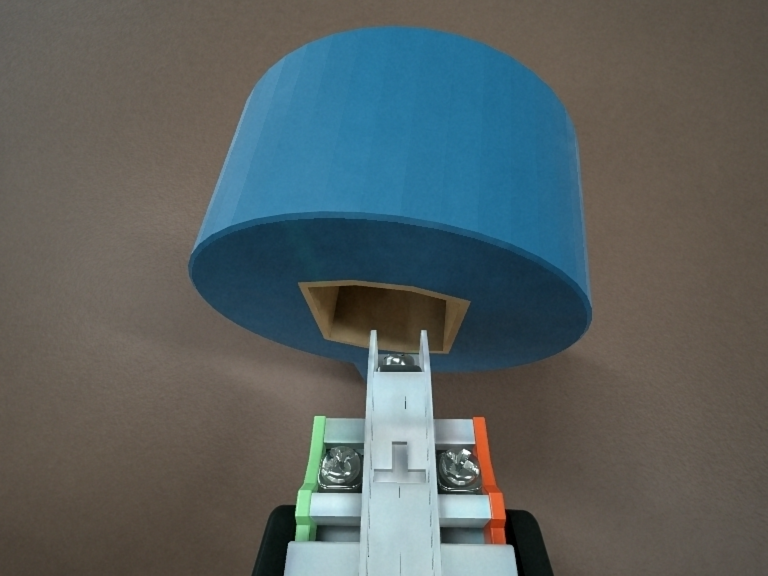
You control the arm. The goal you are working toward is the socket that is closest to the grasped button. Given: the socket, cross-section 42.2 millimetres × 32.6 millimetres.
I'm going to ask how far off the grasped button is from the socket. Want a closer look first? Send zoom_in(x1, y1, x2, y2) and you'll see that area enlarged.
zoom_in(140, 126, 590, 576)
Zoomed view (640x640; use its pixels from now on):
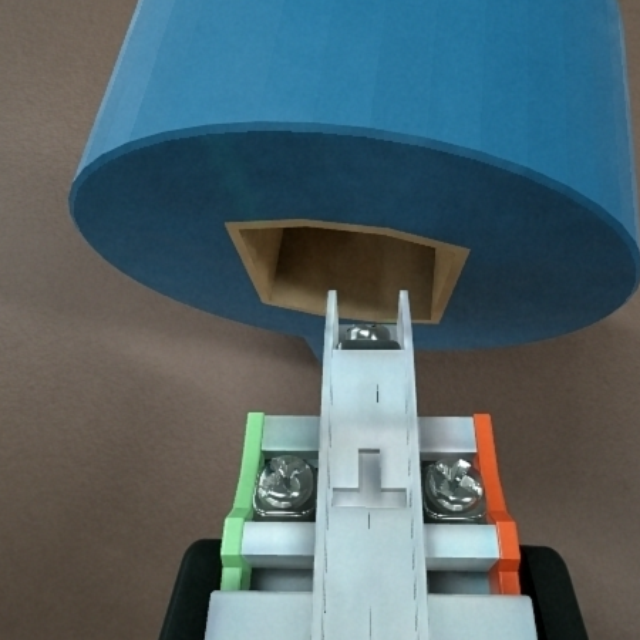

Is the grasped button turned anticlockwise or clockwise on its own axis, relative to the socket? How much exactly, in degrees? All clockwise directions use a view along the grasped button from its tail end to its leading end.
Anticlockwise, 1°

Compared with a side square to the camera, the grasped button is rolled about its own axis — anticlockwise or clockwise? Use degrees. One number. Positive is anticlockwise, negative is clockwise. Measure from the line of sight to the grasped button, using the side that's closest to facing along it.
0

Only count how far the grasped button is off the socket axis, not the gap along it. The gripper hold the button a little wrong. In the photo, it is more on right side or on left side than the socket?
Right side

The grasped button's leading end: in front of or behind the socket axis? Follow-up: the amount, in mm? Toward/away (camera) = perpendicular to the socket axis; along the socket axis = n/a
In front, 8.1 mm

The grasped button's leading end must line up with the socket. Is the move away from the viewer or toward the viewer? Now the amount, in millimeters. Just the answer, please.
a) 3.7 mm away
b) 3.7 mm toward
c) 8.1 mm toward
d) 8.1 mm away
d

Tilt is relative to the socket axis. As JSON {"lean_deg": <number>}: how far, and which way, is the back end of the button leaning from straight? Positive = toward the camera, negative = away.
{"lean_deg": 14}

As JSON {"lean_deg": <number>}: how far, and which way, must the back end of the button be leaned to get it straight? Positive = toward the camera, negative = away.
{"lean_deg": -14}

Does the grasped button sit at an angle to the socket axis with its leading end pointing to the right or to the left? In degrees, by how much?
Left, 6°

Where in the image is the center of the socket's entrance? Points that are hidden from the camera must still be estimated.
(347, 280)

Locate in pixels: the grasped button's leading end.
(367, 346)

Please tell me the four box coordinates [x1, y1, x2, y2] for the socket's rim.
[238, 226, 455, 319]

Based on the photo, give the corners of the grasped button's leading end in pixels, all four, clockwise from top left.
(328, 285), (407, 285), (397, 391), (337, 391)

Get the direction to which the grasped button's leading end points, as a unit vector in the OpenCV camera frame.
[0.02, -0.78, 0.63]

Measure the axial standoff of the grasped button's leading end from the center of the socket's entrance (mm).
13.0 mm

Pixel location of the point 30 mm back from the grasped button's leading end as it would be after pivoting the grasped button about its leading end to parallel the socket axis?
(342, 568)

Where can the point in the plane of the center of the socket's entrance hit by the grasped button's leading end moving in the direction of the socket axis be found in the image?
(376, 267)

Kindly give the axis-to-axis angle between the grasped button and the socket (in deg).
15°
